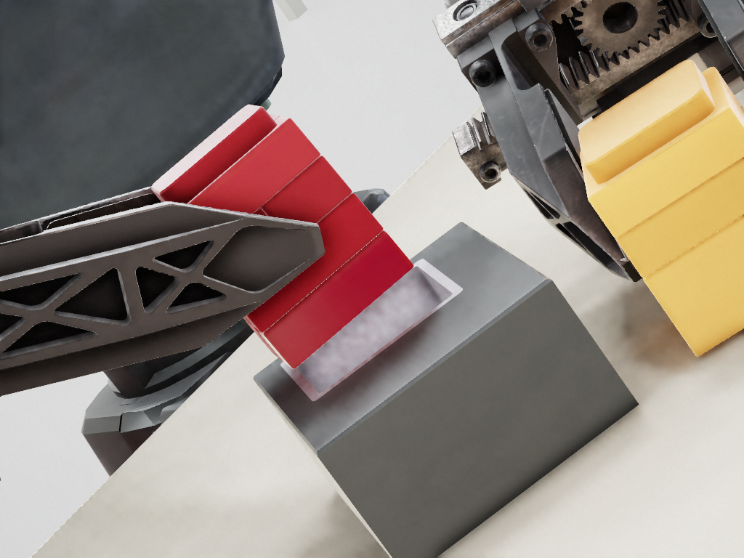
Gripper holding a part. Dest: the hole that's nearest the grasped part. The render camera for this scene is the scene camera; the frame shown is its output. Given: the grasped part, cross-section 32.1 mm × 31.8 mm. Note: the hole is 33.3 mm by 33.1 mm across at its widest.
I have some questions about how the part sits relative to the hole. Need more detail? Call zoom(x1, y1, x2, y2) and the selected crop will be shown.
zoom(140, 120, 550, 530)
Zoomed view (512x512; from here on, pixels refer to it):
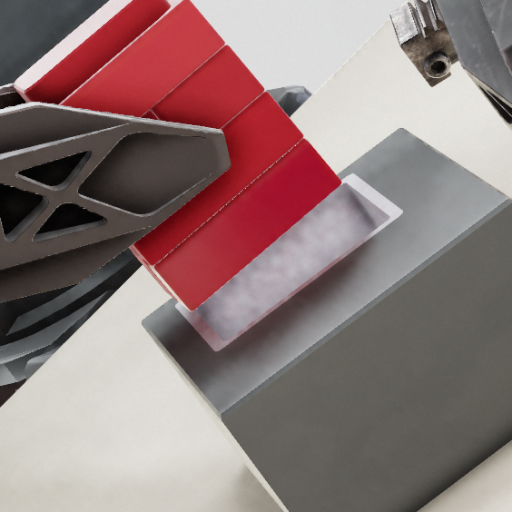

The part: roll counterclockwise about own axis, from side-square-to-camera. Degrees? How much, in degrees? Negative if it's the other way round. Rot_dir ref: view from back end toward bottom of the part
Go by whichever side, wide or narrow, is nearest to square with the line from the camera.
3

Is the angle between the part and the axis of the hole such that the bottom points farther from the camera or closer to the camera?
Closer

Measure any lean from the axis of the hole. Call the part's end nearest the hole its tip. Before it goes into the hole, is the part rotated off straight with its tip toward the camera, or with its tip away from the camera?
It's rotated with its tip toward the camera.

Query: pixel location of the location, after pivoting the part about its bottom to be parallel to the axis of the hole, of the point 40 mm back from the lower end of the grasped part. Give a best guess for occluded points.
(110, 42)

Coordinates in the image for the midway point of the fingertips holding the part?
(217, 148)

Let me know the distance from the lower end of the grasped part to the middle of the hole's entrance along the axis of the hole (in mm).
6 mm

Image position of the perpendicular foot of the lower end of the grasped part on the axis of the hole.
(265, 230)

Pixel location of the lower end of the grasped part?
(253, 239)

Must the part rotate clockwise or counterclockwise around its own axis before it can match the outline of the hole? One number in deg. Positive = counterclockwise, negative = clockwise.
-1

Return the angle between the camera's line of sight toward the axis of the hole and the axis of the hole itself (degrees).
74°

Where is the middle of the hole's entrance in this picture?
(286, 259)

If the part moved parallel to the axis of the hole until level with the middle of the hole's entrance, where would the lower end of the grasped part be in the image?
(274, 268)
